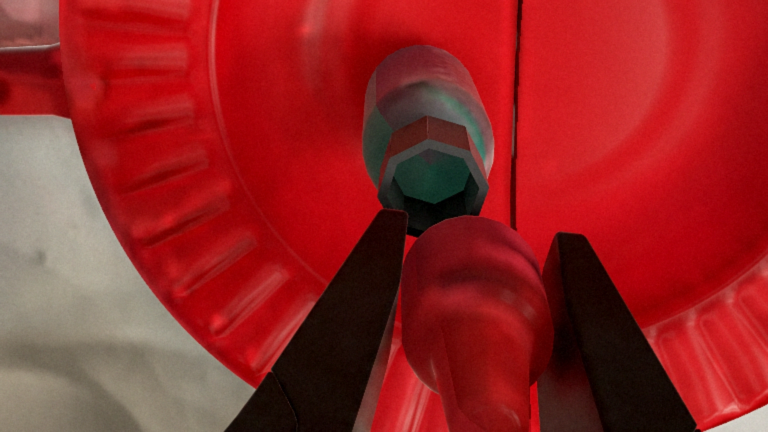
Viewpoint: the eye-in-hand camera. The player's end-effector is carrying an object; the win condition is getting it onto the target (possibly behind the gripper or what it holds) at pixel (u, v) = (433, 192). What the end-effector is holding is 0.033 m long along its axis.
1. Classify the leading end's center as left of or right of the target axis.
Right
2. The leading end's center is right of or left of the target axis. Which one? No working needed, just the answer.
Right
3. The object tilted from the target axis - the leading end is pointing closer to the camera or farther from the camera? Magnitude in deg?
3.7° closer
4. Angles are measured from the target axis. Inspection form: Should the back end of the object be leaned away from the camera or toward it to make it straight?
The back end should be leaned 3.7° toward the camera.
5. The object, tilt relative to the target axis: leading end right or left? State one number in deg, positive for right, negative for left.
2.3
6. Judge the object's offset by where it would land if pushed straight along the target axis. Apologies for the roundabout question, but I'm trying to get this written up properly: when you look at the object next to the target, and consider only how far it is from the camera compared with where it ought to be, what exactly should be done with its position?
Move it closer to the camera
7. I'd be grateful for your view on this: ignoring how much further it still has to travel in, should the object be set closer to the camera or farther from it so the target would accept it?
closer
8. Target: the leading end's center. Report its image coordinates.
(470, 278)
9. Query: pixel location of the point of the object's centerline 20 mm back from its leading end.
(474, 359)
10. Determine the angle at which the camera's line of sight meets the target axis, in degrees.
20.7
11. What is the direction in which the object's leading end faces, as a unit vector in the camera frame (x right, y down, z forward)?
[0.06, -0.44, 0.89]
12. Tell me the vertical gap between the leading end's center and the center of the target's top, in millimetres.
9
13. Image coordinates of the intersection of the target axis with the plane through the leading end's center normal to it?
(435, 213)
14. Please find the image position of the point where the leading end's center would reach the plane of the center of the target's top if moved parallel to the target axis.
(466, 254)
